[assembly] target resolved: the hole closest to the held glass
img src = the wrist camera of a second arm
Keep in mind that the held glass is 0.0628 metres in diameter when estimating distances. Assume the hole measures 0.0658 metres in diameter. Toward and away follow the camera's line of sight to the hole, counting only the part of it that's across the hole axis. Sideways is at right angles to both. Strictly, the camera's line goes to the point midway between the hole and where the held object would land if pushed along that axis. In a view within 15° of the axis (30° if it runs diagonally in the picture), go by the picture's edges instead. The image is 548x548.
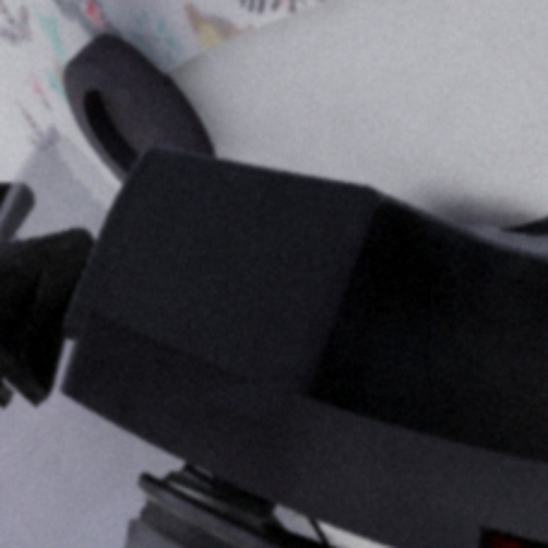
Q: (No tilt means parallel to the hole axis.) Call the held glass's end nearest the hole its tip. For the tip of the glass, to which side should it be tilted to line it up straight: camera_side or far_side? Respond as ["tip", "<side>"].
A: ["tip", "far_side"]

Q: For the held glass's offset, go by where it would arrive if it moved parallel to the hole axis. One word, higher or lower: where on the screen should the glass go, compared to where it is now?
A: lower

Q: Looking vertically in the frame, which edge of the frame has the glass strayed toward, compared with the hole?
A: The top edge

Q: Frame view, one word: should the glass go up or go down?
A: down
